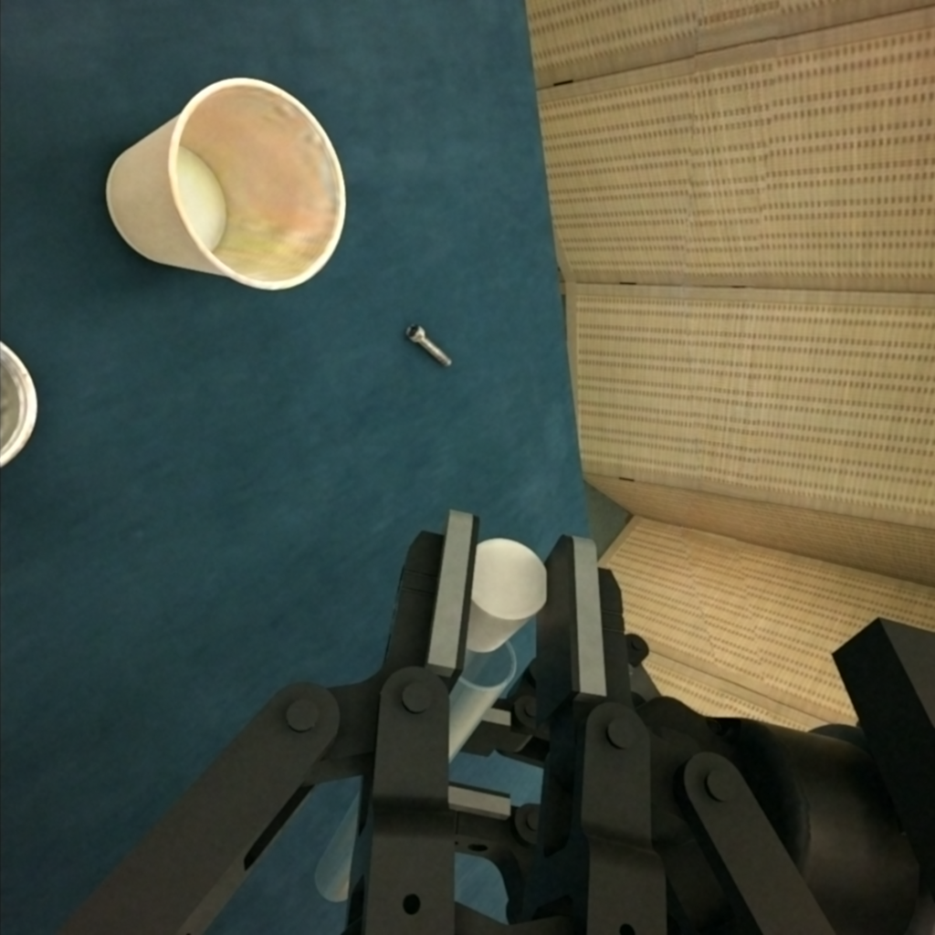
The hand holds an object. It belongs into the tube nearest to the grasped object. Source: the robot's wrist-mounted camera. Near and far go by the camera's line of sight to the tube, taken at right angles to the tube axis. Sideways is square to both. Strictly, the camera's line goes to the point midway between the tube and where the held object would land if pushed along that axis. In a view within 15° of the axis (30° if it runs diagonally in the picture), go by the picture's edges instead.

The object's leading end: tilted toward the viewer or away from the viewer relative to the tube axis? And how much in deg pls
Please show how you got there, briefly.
Leading end at (478, 624)
20 mm back along its center line: (499, 589)
If it were straight, that would be at (506, 578)
The difference has a component of 11.9 px toward the viewer
At about 3.09 px/mm, that's 11.9 / 3.09 = 3.9 mm
Its back end leans asin(3.9 / 20) = 11° that way, so its leading end points away from the viewer
=> Away, 11°

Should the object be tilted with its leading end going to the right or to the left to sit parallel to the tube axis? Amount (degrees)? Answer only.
0°

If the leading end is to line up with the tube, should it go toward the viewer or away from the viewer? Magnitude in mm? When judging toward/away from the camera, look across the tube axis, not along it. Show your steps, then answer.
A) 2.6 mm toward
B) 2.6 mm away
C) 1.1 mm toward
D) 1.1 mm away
Leading end at (478, 624), tube at (480, 653)
Gap along the axis ≈ 12.9 mm
Pushed straight in, it lands at (462, 651)
Its miss has a component of 7.9 px toward the viewer
Scale that way ≈ 3.01 px/mm
Offset = 7.9 / 3.01 = 2.6 mm
=> B
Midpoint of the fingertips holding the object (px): (509, 571)
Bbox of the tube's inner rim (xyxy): [448, 624, 512, 685]
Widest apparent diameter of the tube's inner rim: 69 px
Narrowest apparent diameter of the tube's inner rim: 55 px
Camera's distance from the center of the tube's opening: 18.9 cm
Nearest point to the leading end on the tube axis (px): (497, 627)
